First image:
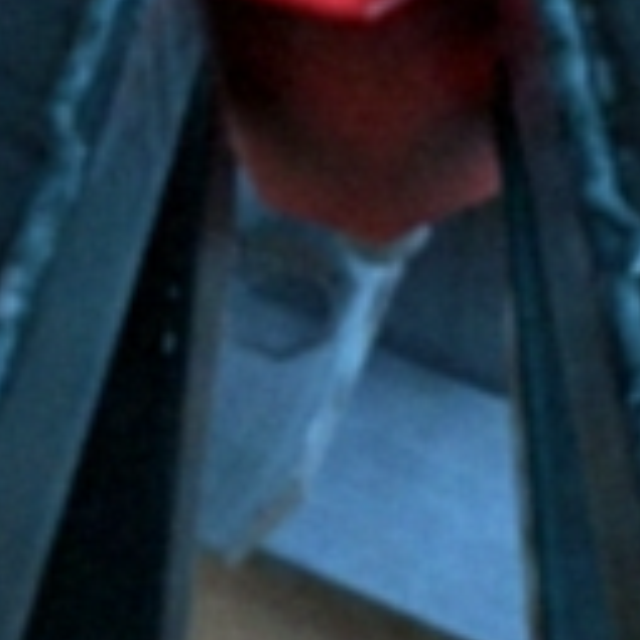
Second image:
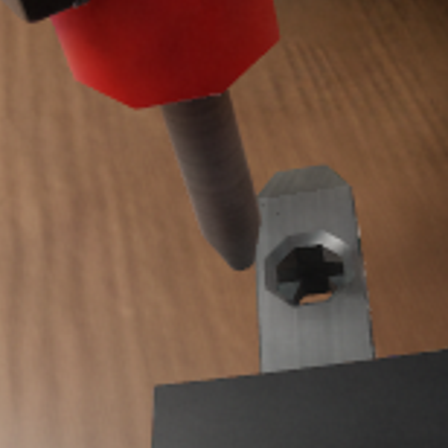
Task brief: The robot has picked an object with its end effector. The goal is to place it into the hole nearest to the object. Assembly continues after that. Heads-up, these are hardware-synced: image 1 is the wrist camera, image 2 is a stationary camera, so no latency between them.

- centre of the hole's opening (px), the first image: [279, 285]
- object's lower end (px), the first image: [382, 247]
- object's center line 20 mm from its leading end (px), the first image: [374, 140]
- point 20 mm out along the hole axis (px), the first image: [266, 185]
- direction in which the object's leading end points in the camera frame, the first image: [0.08, 0.45, 0.89]
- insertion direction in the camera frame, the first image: [0.06, 0.45, 0.89]
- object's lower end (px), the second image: [242, 261]
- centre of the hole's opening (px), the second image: [308, 268]
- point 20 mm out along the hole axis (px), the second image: [276, 131]
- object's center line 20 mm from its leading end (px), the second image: [197, 109]
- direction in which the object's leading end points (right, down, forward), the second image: [0.20, 0.66, 0.73]
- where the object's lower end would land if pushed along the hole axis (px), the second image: [254, 299]
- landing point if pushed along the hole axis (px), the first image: [381, 277]
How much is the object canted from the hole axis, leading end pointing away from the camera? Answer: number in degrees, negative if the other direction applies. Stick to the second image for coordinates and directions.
-1
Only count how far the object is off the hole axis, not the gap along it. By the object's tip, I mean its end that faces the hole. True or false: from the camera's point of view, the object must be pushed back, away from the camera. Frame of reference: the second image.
True
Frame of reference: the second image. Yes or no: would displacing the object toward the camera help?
No
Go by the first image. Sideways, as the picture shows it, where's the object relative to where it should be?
Too far right
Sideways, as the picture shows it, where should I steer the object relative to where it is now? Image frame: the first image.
Further left
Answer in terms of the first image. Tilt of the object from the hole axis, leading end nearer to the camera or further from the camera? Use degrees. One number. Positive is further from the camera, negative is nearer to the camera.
0
